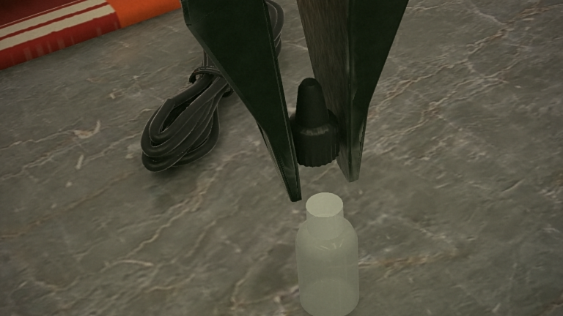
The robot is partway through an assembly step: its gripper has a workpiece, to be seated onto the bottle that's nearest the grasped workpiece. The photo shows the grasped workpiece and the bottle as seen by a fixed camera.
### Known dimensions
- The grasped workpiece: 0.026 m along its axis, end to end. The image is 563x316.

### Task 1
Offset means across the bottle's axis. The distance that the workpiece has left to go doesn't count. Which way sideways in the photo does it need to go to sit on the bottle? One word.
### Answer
right
